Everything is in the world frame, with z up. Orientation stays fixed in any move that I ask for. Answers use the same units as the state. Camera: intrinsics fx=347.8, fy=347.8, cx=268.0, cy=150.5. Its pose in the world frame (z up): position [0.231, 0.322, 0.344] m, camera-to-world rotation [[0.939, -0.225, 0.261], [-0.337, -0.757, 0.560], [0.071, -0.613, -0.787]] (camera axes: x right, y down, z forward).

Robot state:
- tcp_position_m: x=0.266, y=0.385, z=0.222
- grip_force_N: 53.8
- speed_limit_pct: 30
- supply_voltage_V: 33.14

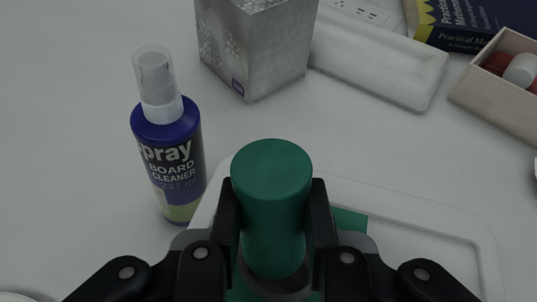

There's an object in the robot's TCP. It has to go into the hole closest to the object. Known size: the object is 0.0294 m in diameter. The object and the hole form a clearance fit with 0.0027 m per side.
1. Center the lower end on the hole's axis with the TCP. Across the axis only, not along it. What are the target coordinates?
x=0.269, y=0.382, z=0.222
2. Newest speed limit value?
30%
